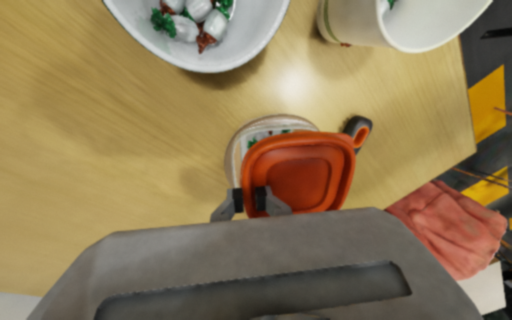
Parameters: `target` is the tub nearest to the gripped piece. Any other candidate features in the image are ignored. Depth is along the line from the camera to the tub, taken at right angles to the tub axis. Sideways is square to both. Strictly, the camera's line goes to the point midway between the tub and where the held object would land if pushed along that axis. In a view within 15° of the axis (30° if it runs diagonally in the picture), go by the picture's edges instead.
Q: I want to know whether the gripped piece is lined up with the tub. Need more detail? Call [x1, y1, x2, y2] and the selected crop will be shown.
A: [180, 50, 400, 270]
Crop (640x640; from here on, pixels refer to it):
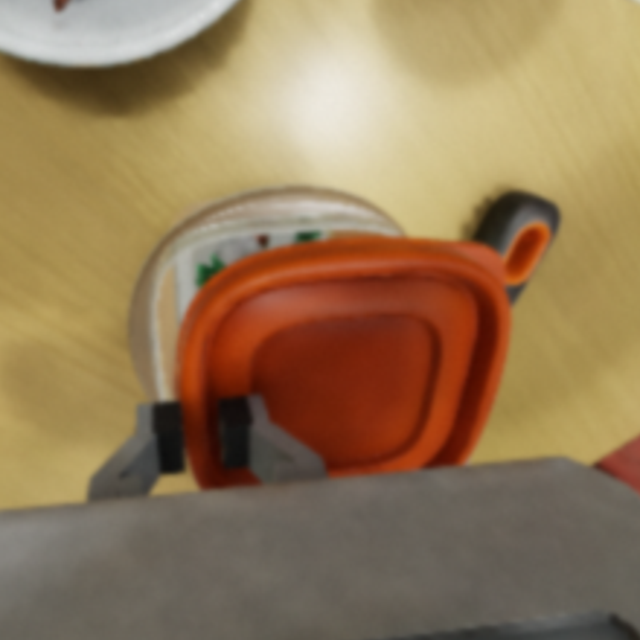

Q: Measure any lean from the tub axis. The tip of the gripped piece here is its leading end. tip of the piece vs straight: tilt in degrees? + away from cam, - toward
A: +4°

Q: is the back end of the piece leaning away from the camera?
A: no

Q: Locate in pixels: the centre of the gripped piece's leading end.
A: (340, 383)

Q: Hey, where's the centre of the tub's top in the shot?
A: (285, 350)

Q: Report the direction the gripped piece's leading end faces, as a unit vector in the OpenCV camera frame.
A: [-0.11, -0.48, 0.87]

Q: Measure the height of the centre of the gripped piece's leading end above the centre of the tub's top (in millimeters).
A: 25.6 mm

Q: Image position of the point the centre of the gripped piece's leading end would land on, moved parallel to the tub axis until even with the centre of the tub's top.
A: (317, 343)

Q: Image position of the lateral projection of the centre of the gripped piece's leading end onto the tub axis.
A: (304, 390)

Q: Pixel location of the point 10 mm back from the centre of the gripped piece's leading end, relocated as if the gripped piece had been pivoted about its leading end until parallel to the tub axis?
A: (350, 401)
